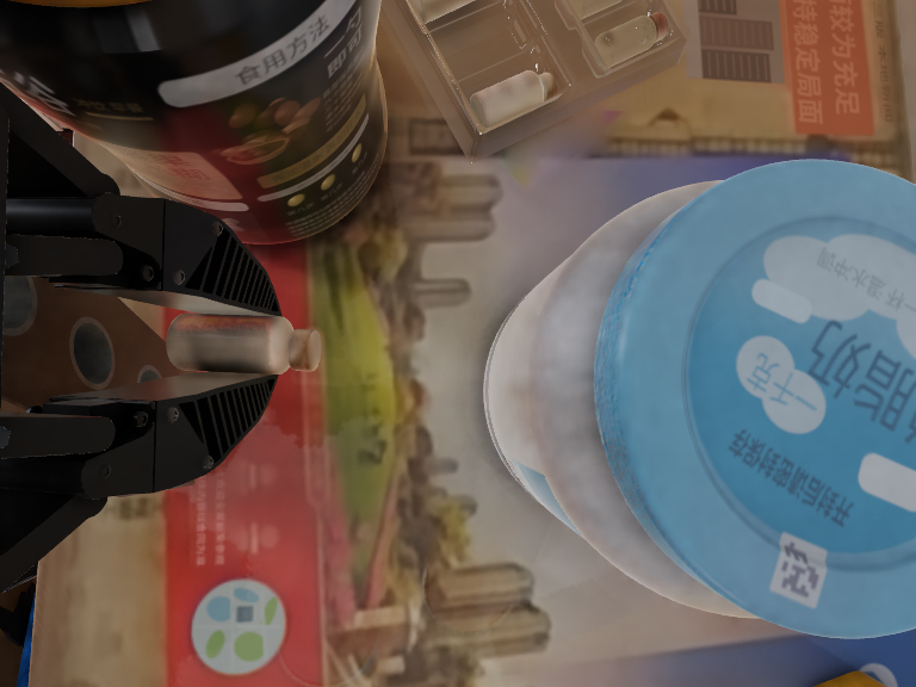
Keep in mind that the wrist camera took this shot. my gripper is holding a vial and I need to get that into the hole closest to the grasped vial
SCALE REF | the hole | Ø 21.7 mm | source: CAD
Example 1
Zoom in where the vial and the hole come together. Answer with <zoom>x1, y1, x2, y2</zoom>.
<zoom>30, 190, 360, 520</zoom>
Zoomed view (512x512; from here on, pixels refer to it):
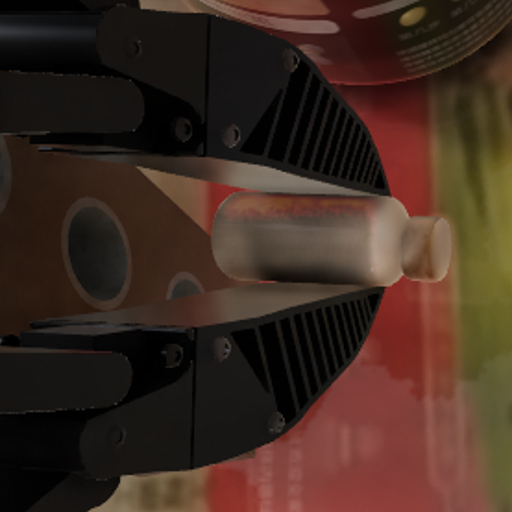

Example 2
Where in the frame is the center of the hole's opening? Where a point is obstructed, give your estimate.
(99,253)

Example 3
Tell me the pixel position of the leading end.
(235,235)

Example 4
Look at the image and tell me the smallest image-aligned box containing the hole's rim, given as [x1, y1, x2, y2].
[67, 206, 126, 300]

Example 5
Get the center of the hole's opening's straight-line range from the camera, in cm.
21.8 cm

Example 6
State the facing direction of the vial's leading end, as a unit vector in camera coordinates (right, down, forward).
[-1.00, -0.04, 0.07]

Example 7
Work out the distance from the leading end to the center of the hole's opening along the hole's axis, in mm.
29.4 mm

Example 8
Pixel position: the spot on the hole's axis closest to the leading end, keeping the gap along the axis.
(235,234)

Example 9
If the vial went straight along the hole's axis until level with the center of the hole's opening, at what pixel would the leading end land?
(99,253)

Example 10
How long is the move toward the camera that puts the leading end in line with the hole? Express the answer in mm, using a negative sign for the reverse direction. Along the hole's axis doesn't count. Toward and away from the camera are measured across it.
0.2

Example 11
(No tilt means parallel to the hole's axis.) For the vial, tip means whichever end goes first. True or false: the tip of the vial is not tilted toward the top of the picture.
False

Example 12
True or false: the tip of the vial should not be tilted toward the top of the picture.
True

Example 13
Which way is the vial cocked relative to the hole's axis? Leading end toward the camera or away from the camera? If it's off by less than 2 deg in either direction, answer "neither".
away

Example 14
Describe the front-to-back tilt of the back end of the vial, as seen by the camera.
Leaning toward the camera

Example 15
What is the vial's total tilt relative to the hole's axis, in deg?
15.4 deg
